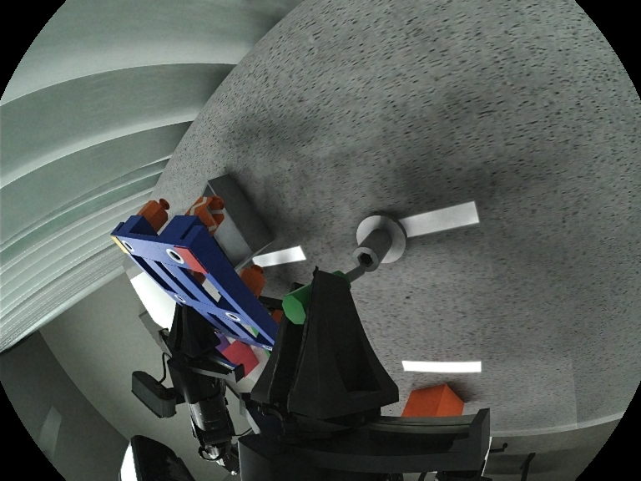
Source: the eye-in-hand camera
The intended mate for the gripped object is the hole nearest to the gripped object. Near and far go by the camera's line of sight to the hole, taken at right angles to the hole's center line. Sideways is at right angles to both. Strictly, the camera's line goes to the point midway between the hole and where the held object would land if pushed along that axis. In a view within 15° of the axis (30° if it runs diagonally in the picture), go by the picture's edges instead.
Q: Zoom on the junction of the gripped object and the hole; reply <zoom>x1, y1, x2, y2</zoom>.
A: <zoom>320, 220, 420, 320</zoom>
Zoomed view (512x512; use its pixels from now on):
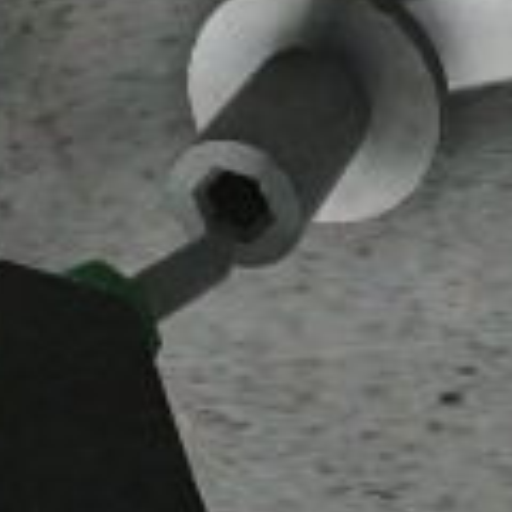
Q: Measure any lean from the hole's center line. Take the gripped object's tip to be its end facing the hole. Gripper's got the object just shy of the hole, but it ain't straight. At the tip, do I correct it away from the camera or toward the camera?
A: Toward
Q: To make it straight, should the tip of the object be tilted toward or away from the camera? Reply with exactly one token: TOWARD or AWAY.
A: TOWARD
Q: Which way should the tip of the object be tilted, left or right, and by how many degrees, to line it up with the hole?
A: Left, 12 degrees
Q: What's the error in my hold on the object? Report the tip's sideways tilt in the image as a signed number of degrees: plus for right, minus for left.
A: 12°
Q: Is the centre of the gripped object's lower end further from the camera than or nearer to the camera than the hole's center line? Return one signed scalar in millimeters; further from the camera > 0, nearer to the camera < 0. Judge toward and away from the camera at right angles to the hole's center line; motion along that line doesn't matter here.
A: -1.8
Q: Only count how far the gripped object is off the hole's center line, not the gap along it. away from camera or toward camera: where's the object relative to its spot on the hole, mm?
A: toward camera, 1.8 mm
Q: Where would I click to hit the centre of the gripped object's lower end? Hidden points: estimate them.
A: (232, 246)
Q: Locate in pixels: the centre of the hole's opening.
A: (233, 205)
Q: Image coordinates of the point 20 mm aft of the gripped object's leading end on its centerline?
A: (156, 293)
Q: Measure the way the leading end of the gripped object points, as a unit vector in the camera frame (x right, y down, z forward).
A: [0.63, -0.21, 0.75]
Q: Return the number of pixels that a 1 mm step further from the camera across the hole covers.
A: 5.3
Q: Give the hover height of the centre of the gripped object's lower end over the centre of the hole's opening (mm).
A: 9.6 mm
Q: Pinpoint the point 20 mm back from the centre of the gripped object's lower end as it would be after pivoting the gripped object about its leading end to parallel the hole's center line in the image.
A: (171, 326)
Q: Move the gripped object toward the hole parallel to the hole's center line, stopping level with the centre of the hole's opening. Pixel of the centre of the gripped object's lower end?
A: (258, 212)
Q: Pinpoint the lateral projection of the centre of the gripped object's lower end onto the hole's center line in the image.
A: (207, 238)
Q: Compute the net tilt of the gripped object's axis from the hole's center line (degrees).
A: 14 degrees
